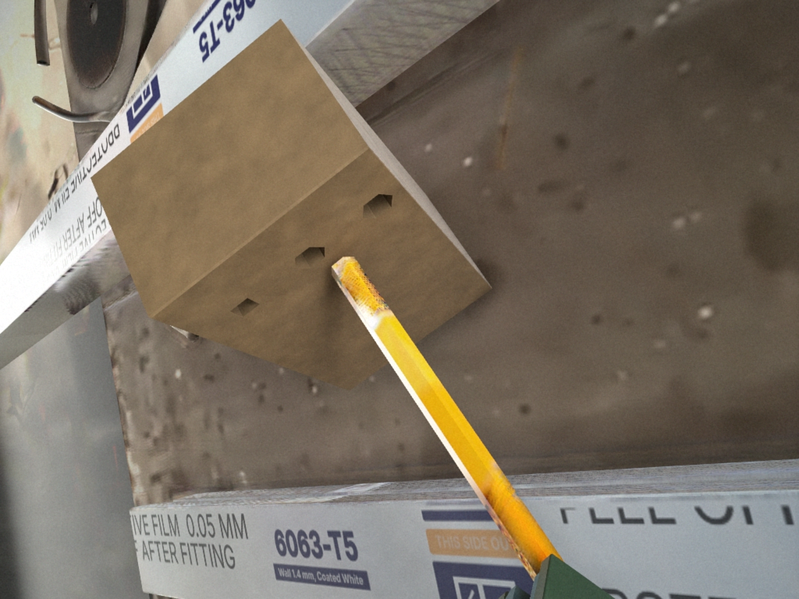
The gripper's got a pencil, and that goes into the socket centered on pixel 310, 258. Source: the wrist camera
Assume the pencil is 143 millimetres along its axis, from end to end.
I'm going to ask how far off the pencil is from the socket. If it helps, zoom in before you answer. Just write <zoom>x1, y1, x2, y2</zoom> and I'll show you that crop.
<zoom>240, 190, 410, 360</zoom>
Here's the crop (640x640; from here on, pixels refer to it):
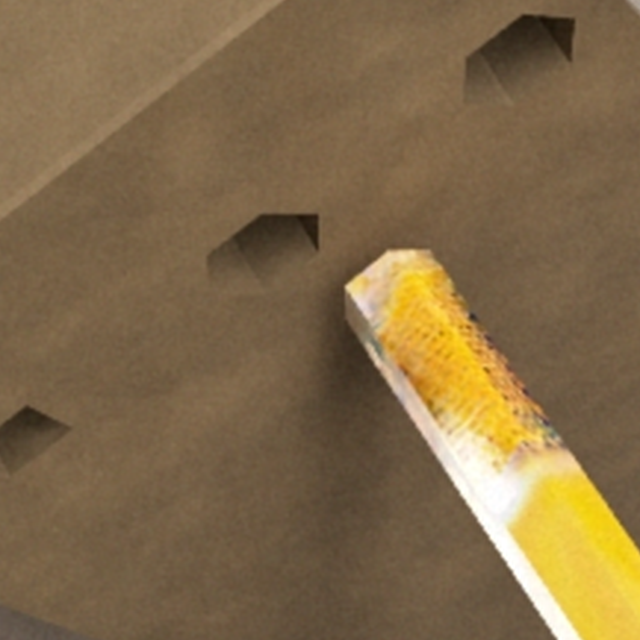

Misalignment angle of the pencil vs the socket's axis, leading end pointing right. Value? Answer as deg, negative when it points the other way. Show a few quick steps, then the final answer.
Leading end at [387, 284]
20 mm back along its center line: [523, 484]
If it were straight, that would be at [512, 493]
The difference has a component of 12.9 px right
At about 14.11 px/mm, that's 12.9 / 14.11 = 0.9 mm
Its tail end leans asin(0.9 / 20) = 3° that way, so its leading end points left
=> -3

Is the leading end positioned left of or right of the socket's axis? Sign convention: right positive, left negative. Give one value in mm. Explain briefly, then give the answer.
Leading end at [387, 284], socket at [264, 254]
Gap along the axis ≈ 3.4 mm
Pushed straight in, it lands at [367, 250]
Its miss has a component of 91.4 px right
Scale that way ≈ 13.62 px/mm
Offset = 91.4 / 13.62 = 6.7 mm
=> 6.7

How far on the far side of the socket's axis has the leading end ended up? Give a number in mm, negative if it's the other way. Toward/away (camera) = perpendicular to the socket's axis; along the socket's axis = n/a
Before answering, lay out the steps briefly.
Leading end at [387, 284], socket at [264, 254]
Gap along the axis ≈ 3.4 mm
Pushed straight in, it lands at [367, 250]
Its miss has a component of 48.1 px away from the camera
Scale that way ≈ 7.18 px/mm
Offset = 48.1 / 7.18 = 6.7 mm
=> 6.7
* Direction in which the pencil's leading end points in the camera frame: [-0.51, -0.73, 0.44]
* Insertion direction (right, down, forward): [-0.48, -0.76, 0.43]
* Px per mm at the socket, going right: 13.9
